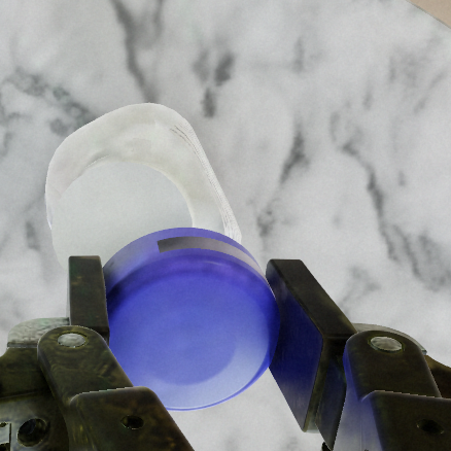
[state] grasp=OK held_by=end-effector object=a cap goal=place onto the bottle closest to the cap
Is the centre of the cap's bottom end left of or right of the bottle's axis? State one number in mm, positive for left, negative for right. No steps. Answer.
-15.7

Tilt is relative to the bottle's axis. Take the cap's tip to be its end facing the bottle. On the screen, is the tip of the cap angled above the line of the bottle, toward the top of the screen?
Yes

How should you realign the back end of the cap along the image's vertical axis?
Tilt it up

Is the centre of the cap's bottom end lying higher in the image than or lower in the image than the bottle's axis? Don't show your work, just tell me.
Lower

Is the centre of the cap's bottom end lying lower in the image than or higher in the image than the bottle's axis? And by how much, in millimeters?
Lower, 14.0 mm

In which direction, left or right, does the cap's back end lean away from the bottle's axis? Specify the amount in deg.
Right, 11 degrees

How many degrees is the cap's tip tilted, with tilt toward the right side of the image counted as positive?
-11°

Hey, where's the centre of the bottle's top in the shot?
(120, 232)

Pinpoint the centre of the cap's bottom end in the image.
(176, 303)

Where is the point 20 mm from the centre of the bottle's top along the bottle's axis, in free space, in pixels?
(109, 241)

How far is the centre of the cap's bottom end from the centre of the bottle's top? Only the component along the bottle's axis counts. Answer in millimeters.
Can't tell exactly from nearly end-on: about 8 to 28 mm. A look from the side would help.

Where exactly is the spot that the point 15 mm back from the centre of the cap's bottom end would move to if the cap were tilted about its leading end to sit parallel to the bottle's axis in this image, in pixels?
(172, 316)

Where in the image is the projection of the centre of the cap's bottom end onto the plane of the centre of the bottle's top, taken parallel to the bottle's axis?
(179, 288)
